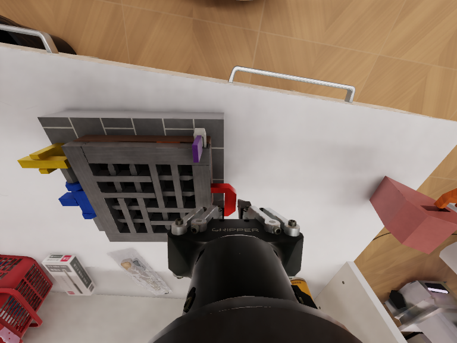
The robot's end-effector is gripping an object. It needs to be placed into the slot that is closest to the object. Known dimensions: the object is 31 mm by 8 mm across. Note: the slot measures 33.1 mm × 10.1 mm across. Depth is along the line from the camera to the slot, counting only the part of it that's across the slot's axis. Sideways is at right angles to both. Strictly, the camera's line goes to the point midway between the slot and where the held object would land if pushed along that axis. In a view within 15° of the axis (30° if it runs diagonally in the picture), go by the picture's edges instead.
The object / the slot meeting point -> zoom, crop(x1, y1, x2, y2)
crop(357, 160, 457, 260)
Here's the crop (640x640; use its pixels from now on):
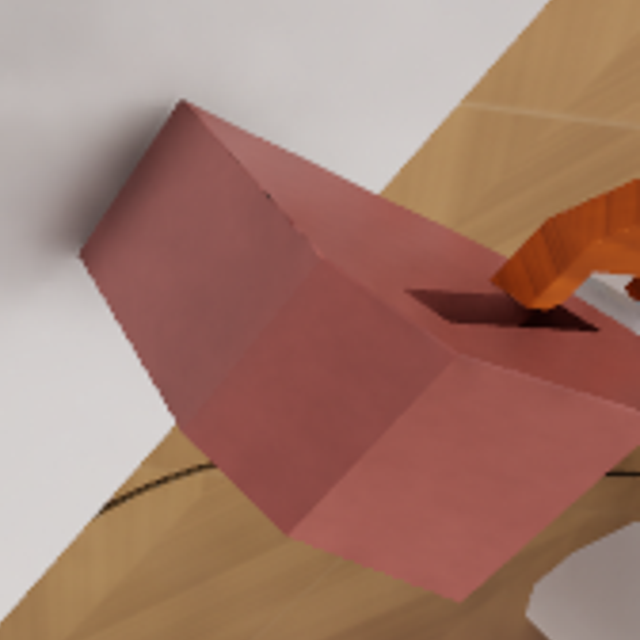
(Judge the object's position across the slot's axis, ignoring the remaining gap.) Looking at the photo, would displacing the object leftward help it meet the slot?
Yes
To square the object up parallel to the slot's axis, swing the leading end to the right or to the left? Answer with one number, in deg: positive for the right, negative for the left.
1
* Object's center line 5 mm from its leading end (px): x=605, y=283
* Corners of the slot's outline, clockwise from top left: x=400, y=288, x=549, y=297, x=604, y=332, x=449, y=322
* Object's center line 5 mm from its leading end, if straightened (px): x=605, y=283
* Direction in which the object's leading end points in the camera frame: [-0.09, 0.85, 0.52]
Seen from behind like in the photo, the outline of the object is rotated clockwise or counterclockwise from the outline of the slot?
clockwise
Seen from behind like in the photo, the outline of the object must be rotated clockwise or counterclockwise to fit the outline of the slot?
counterclockwise
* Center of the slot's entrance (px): x=500, y=310
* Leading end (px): x=586, y=302
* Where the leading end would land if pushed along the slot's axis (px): x=557, y=331
